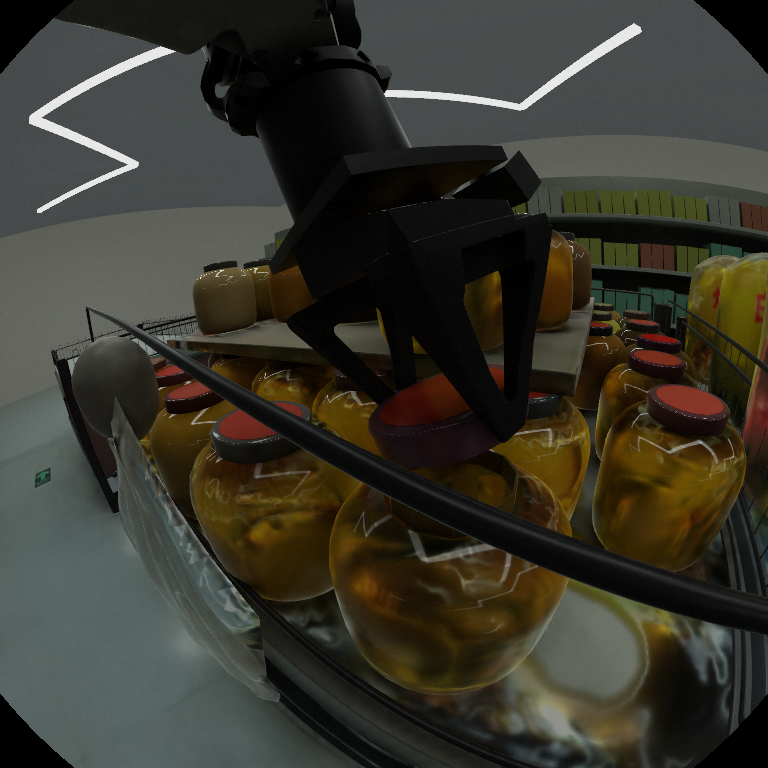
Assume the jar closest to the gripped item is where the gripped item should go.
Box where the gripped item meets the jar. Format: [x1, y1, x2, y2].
[350, 350, 570, 570]
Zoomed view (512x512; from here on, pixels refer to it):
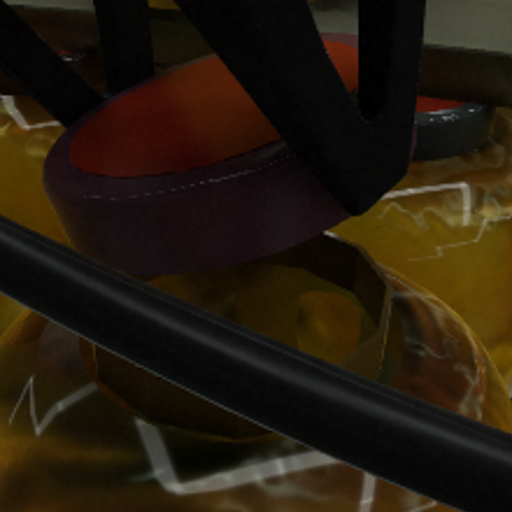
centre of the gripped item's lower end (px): (237, 169)
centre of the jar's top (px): (238, 289)
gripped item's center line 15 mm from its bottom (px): (215, 100)
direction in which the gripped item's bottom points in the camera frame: [0.34, 0.91, 0.23]
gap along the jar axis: 22.7 mm
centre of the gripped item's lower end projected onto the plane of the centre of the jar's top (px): (237, 266)
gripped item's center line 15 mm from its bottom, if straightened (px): (236, 97)
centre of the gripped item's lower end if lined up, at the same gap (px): (239, 188)
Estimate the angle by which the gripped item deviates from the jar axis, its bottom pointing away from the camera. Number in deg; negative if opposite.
-1
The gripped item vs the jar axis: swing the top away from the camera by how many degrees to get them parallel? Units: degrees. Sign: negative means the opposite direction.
-1
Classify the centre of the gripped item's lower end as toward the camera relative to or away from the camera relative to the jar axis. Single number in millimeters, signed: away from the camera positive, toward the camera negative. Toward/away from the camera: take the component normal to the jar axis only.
8.3
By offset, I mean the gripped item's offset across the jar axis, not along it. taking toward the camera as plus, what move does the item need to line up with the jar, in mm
+8.3 mm
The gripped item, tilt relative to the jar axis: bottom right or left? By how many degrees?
right, 16°
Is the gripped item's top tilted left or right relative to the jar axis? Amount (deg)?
left, 16°
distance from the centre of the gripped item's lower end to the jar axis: 8.3 mm
